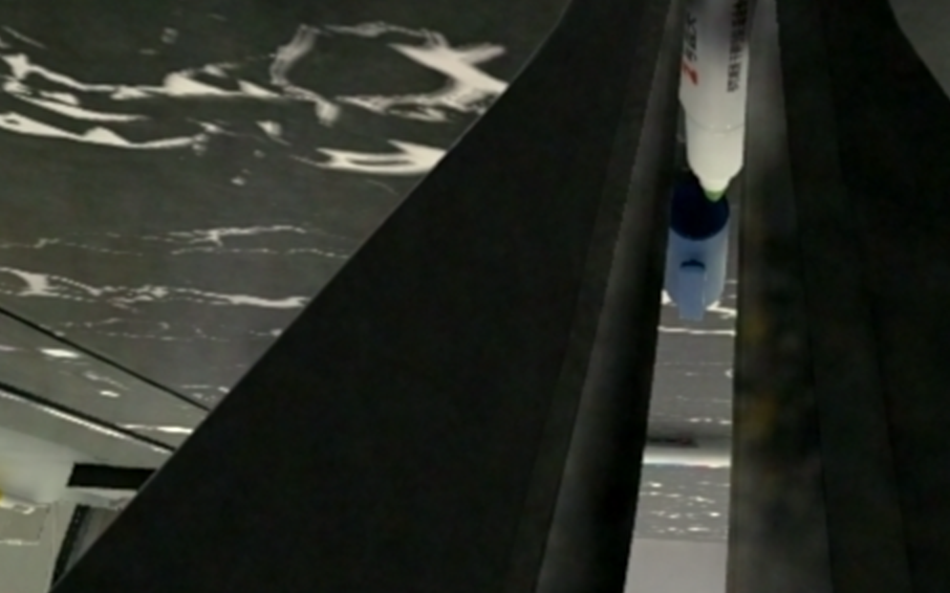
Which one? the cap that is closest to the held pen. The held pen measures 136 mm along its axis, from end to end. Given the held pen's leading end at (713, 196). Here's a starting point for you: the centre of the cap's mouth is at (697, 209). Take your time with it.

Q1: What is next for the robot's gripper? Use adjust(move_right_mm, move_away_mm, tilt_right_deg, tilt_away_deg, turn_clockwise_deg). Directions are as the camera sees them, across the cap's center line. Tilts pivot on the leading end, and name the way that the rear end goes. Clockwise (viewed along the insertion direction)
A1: adjust(-2.5, 1.8, 0, 1, 0)

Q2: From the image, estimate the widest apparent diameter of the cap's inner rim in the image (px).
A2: 56

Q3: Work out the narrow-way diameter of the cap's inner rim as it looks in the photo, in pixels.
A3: 53

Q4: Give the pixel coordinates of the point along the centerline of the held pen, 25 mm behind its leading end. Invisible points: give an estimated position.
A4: (717, 131)

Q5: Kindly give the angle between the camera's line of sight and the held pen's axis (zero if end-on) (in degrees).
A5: 20

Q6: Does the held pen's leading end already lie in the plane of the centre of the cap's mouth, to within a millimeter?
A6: no

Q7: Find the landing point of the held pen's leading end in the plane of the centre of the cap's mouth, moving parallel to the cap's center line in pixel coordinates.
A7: (711, 221)

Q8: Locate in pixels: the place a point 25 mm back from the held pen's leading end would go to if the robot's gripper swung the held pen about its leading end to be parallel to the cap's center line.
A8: (719, 127)

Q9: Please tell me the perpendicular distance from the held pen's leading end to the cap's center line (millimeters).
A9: 3.1
